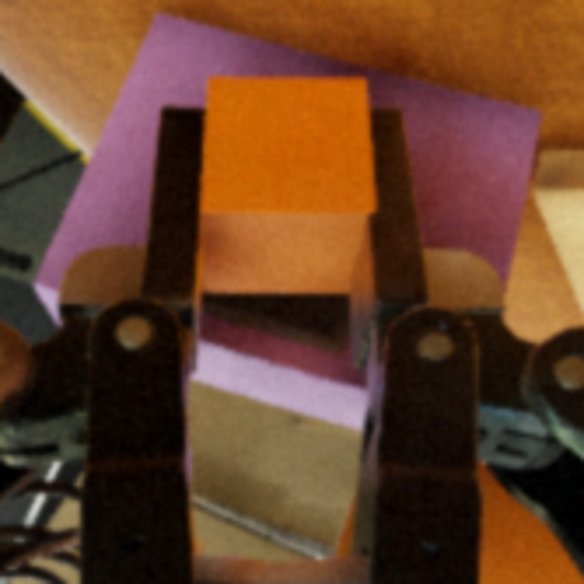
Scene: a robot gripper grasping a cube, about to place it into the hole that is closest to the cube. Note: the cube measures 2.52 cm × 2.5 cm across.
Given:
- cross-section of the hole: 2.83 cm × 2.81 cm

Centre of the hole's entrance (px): (279, 242)
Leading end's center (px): (281, 228)
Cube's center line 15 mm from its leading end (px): (285, 180)
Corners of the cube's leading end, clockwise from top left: (210, 166), (352, 168), (358, 294), (204, 292)
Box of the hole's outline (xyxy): [175, 151, 378, 338]
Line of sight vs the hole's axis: 21°
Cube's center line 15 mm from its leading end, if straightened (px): (283, 193)
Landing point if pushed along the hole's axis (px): (281, 239)
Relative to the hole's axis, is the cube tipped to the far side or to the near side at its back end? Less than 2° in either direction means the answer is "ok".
Far side
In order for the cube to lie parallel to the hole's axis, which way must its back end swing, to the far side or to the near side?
Near side
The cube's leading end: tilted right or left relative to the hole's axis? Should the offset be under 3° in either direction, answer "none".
none
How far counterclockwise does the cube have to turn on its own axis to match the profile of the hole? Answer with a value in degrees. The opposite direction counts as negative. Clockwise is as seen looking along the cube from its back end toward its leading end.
-17
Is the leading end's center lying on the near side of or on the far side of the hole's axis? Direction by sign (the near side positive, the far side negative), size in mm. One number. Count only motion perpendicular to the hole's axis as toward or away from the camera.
-0.4
